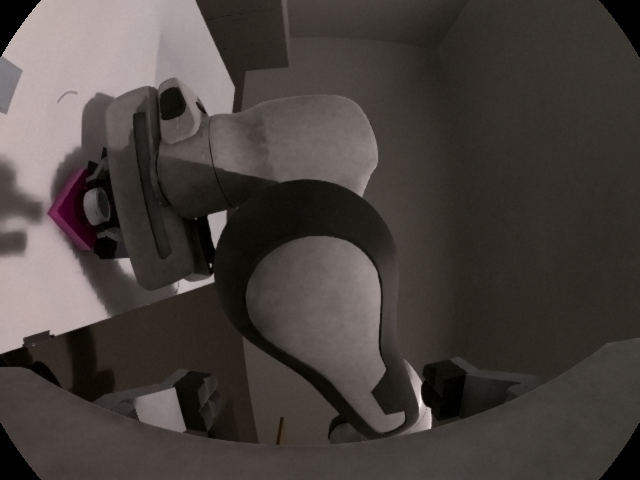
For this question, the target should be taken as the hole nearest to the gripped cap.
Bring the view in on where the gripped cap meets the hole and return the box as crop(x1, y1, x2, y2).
crop(30, 170, 130, 270)
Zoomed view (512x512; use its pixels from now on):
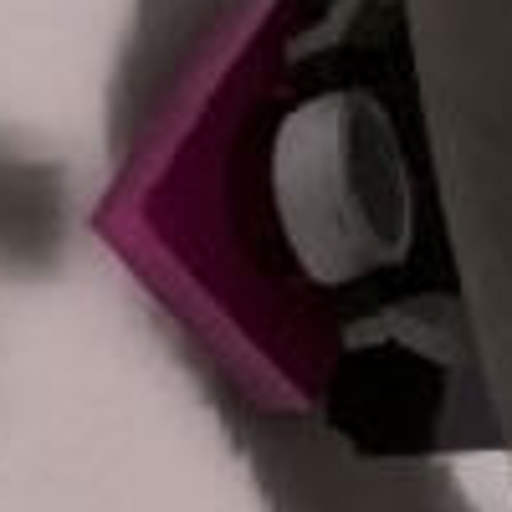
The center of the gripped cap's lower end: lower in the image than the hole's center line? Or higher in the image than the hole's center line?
Lower
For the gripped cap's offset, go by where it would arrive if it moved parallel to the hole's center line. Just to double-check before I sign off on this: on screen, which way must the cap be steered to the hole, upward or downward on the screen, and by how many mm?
Upward, 3.9 mm
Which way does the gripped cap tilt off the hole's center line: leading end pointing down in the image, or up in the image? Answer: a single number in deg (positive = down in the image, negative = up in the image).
9
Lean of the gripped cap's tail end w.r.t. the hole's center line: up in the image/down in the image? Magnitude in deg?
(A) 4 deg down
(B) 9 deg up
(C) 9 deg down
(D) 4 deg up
B
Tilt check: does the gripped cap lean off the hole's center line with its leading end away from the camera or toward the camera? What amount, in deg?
Toward, 25 deg
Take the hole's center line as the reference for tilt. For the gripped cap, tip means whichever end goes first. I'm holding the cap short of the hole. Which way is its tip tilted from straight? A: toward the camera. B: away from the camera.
A
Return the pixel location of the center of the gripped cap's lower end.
(307, 200)
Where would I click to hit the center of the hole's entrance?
(291, 185)
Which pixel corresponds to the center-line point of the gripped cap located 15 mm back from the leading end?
(362, 180)
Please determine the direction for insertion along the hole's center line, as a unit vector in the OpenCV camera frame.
[-1.00, 0.03, -0.03]
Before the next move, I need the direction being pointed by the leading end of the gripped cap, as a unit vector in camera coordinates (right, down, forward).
[-0.87, 0.27, -0.41]
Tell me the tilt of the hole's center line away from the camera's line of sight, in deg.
40 deg
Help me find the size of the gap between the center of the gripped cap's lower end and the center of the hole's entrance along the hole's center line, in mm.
7.6 mm
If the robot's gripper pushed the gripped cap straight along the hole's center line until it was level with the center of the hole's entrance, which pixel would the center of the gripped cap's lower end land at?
(287, 203)
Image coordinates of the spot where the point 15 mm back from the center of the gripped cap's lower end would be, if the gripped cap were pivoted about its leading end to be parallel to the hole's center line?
(348, 194)
